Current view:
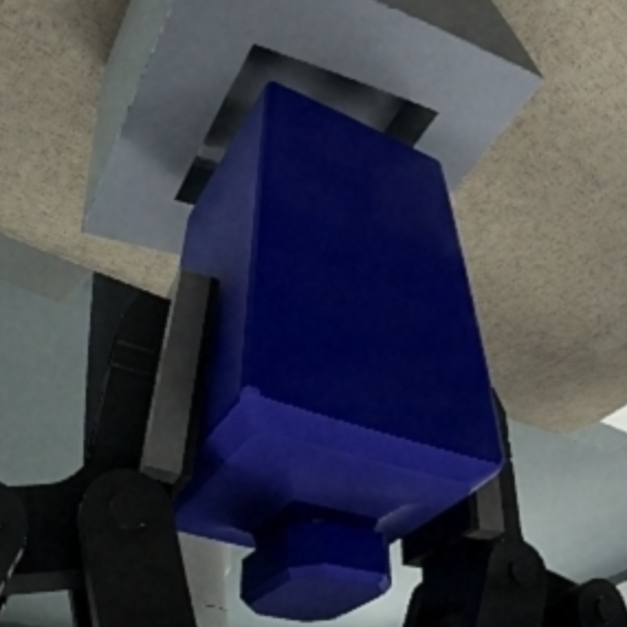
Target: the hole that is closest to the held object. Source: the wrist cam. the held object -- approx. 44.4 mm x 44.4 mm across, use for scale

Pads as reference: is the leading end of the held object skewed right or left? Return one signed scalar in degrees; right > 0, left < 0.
-0.1
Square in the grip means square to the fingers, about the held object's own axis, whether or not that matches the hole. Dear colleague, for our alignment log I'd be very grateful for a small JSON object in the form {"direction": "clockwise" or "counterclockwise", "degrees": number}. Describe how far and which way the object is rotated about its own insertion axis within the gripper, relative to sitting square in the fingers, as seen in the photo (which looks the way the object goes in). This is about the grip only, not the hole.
{"direction": "clockwise", "degrees": 5.7}
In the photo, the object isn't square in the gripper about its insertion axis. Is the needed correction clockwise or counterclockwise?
Counterclockwise
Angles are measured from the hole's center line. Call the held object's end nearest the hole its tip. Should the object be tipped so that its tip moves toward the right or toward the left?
Its tip should move toward the left.
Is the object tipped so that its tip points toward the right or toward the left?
Its tip points toward the right.
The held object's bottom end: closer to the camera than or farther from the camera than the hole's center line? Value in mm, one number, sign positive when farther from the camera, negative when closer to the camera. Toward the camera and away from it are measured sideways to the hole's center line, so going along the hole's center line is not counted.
+0.4
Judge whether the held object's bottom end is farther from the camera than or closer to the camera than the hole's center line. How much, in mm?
0.4 mm farther
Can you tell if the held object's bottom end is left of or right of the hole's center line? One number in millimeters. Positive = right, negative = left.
+0.1
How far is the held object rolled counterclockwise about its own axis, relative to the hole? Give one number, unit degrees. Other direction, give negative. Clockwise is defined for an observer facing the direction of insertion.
-2.1
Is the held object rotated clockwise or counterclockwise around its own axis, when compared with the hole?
Clockwise
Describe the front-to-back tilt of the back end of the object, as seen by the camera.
Leaning toward the camera
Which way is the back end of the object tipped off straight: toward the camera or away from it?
The back end is tipped toward the camera.
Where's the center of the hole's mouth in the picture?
(303, 155)
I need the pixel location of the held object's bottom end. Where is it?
(310, 189)
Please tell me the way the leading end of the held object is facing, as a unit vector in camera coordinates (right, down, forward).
[-0.01, -0.69, 0.73]
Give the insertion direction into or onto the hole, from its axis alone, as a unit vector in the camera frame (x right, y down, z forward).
[-0.14, -0.74, 0.65]
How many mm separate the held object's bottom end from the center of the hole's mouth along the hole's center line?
11.8 mm
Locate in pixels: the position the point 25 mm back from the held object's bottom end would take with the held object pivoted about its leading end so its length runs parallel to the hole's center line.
(326, 271)
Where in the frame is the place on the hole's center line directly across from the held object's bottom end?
(309, 188)
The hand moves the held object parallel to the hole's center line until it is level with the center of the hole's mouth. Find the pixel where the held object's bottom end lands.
(304, 156)
